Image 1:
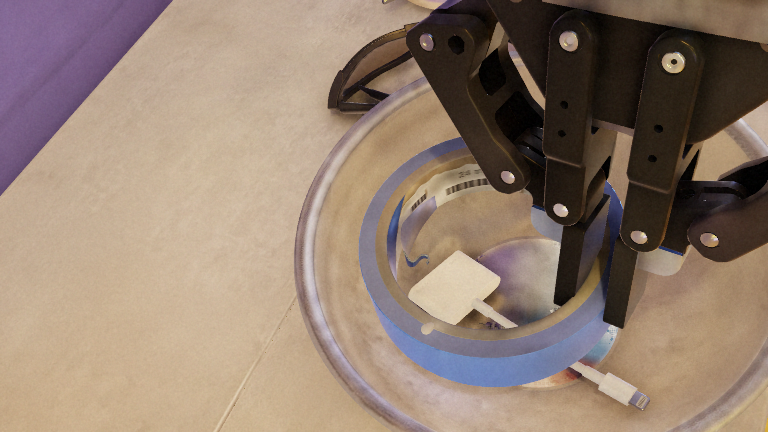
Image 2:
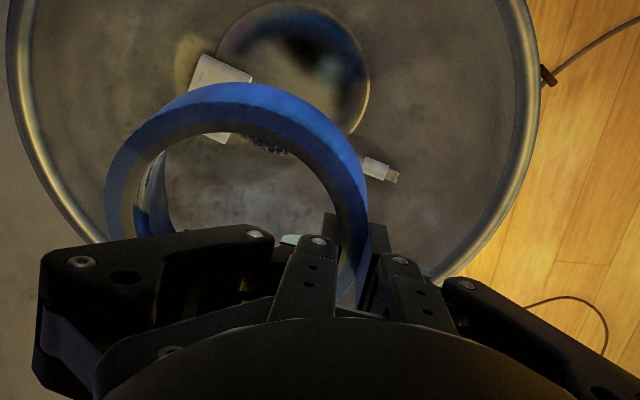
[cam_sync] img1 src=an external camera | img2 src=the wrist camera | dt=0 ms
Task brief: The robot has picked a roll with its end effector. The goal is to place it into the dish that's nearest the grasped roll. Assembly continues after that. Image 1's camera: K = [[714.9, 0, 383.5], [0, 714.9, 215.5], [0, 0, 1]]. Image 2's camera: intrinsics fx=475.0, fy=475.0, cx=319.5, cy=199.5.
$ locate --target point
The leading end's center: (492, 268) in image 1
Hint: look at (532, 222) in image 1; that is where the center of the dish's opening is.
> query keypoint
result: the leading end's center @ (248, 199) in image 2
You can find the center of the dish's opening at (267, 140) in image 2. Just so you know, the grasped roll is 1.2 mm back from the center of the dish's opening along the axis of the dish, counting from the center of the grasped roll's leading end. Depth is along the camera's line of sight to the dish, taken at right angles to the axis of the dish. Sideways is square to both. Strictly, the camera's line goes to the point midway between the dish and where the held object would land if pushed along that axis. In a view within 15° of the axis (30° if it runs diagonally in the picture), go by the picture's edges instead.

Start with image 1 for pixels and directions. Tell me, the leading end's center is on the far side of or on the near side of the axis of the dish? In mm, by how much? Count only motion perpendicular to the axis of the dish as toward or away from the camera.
21 mm to the near side
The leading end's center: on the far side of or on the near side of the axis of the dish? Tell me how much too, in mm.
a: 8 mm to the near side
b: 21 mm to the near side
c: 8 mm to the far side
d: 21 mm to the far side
b
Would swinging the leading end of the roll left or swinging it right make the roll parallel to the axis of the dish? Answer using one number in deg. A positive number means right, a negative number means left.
0
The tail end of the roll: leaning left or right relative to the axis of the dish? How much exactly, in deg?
0°
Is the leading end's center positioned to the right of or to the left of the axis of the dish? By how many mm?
16 mm left
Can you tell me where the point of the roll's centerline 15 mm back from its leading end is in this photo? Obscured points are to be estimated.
(490, 247)
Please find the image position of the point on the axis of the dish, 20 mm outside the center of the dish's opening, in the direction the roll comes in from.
(532, 192)
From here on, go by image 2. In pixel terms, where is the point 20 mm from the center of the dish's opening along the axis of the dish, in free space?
(258, 162)
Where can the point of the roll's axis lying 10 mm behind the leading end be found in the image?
(243, 212)
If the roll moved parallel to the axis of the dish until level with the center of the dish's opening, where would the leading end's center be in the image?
(249, 198)
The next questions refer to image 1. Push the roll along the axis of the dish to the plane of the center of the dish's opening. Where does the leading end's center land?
(493, 270)
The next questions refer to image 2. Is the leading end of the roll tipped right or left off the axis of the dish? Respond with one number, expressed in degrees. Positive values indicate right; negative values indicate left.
0
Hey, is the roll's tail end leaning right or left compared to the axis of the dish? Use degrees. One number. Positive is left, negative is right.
0
